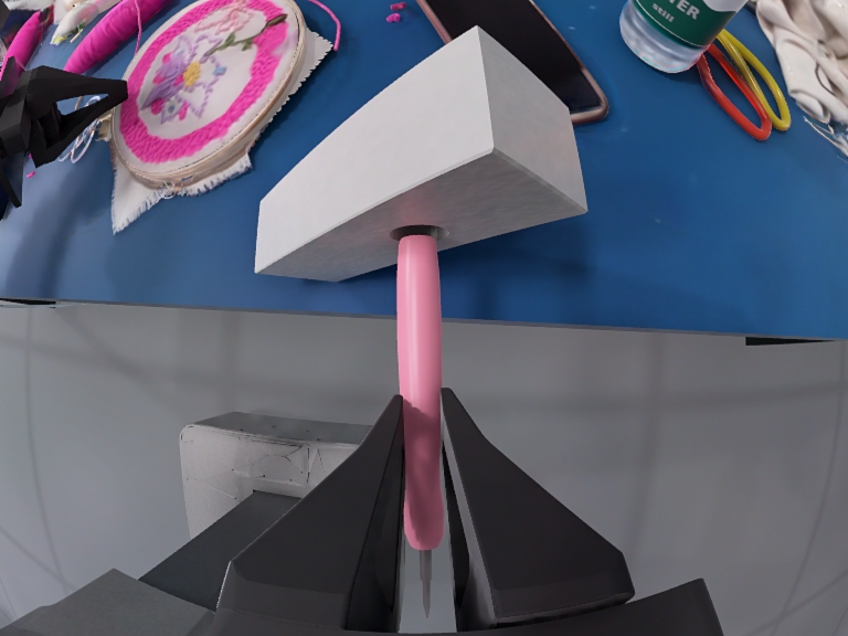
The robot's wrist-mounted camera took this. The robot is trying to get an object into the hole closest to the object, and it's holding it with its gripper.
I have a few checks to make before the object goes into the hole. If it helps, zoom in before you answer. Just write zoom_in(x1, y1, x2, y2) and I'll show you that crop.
zoom_in(290, 200, 540, 450)
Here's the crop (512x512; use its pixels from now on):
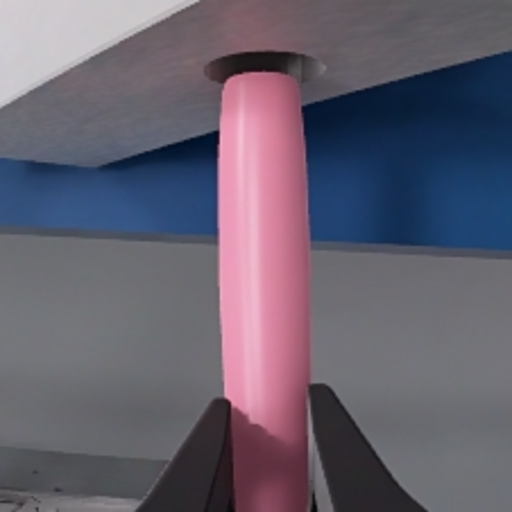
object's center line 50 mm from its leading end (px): (268,412)
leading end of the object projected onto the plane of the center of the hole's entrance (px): (260,79)
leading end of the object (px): (260,81)
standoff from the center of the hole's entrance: 0.4 mm
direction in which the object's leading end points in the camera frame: [-0.02, -1.00, 0.07]
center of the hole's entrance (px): (264,70)
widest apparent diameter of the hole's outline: 123 px
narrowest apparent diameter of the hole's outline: 37 px
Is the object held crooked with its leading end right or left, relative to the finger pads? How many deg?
0°
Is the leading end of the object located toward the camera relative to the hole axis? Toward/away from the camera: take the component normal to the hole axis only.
no
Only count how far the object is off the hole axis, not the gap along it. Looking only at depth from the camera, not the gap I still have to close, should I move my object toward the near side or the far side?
Toward the near side.
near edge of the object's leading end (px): (260,70)
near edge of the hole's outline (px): (263,50)
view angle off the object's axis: 74°
